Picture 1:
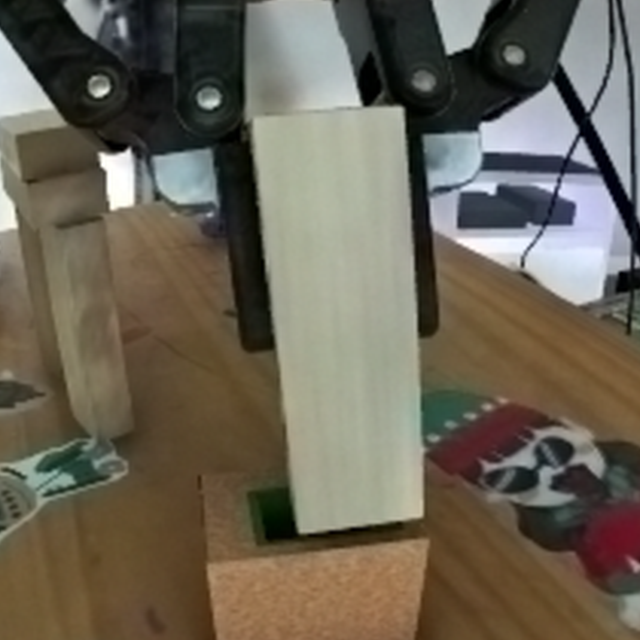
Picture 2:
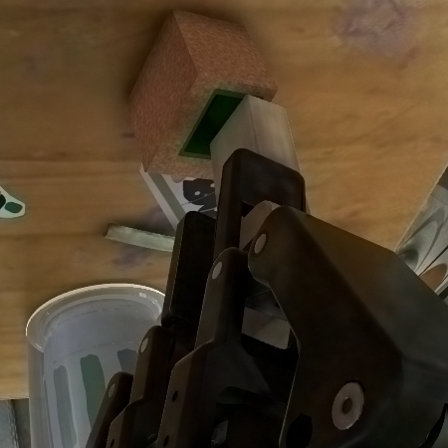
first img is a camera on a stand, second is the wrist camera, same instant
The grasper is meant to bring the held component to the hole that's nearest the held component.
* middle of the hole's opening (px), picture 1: [323, 509]
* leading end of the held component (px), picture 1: [355, 509]
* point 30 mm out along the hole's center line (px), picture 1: [324, 382]
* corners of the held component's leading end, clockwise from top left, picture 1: [291, 501], [407, 485], [424, 518], [297, 536]
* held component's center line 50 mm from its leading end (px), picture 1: [335, 257]
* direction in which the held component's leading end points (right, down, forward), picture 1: [0.10, 0.89, 0.45]
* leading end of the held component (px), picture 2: [246, 125]
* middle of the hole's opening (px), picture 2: [220, 127]
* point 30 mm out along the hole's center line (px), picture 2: [248, 195]
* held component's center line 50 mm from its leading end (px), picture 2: [268, 251]
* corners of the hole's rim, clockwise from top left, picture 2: [216, 93], [258, 101], [224, 157], [183, 151]
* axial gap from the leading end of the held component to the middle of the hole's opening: 4.0 mm
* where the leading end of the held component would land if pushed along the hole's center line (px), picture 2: [242, 117]
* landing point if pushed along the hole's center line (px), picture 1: [354, 525]
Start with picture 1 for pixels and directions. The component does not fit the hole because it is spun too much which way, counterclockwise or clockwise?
clockwise
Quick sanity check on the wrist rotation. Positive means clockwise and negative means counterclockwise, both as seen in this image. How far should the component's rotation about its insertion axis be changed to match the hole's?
-3°
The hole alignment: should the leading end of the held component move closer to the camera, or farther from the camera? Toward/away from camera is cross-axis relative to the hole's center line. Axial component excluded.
farther
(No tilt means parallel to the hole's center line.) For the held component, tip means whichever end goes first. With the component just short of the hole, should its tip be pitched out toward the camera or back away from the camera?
Back away from the camera
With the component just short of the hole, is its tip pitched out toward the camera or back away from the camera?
Out toward the camera
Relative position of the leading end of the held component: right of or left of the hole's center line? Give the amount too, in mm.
right, 6.5 mm
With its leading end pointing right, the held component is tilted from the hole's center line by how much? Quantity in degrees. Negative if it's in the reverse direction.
6
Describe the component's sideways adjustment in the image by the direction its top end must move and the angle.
Right, 6°
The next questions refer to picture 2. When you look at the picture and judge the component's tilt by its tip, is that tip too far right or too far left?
The tip is too far right.
